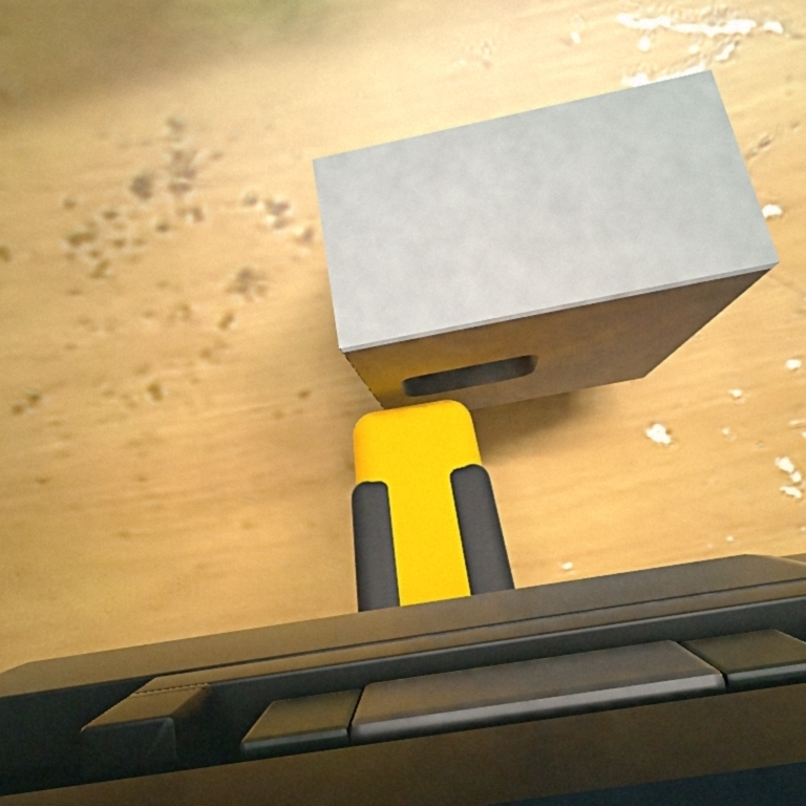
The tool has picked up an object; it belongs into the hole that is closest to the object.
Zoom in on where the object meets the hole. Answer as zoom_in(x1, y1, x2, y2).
zoom_in(230, 230, 660, 660)
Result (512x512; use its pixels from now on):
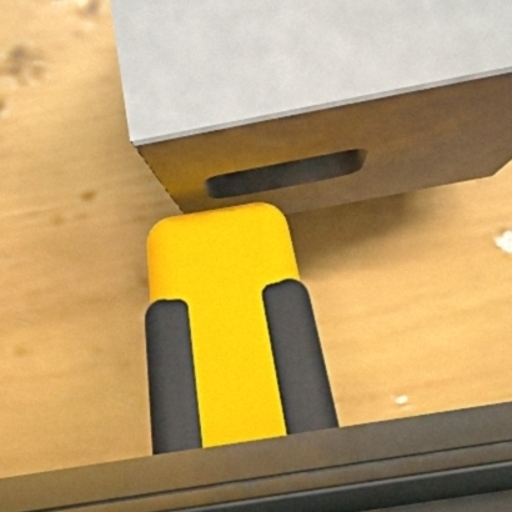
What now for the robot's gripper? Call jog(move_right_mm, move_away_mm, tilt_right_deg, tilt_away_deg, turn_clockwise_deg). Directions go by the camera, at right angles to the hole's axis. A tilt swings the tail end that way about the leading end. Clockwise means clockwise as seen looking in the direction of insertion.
jog(16.2, -8.3, 0, 22, -2)
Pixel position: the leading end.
[215, 222]
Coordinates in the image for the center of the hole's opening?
[284, 175]
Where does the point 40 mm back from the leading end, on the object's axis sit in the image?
[241, 400]
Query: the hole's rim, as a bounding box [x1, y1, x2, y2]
[199, 145, 370, 201]
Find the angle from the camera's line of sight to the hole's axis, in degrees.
75.1 degrees
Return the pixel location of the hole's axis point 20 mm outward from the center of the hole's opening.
[303, 270]
